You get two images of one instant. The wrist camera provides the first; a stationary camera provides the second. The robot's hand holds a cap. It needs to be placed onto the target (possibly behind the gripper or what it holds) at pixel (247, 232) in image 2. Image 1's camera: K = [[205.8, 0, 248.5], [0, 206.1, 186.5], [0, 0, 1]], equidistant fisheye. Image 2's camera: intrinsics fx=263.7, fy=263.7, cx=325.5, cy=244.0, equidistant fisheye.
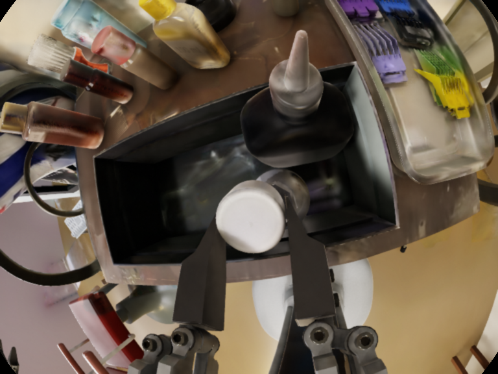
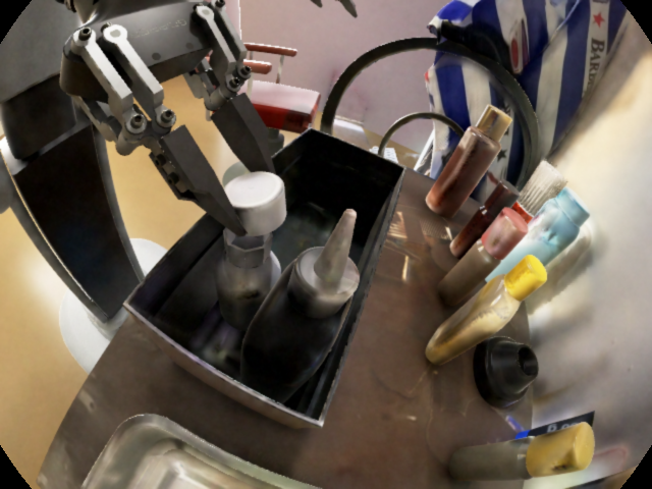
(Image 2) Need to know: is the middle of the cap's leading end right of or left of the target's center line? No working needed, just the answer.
Right
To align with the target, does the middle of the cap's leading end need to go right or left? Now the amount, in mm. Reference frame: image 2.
5.0 mm left
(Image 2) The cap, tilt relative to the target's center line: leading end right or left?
Right
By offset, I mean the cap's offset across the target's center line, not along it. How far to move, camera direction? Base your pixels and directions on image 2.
6.9 mm toward the camera.
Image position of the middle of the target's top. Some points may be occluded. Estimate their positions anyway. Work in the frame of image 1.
[272, 206]
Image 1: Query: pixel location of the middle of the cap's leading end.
[254, 209]
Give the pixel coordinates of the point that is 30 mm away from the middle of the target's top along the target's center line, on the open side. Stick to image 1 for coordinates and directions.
[262, 216]
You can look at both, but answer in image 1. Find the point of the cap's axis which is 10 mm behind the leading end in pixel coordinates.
[253, 216]
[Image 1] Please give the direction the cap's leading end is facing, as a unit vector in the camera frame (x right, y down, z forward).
[0.12, -0.23, 0.97]
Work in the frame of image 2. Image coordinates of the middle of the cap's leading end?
[257, 215]
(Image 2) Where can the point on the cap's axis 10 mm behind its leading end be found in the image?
[254, 201]
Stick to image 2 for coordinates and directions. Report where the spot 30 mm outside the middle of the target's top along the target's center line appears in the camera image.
[249, 189]
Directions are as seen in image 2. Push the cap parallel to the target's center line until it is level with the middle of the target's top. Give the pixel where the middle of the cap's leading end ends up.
[256, 223]
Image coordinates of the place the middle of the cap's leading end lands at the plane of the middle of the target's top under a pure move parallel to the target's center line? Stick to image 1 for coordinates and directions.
[257, 208]
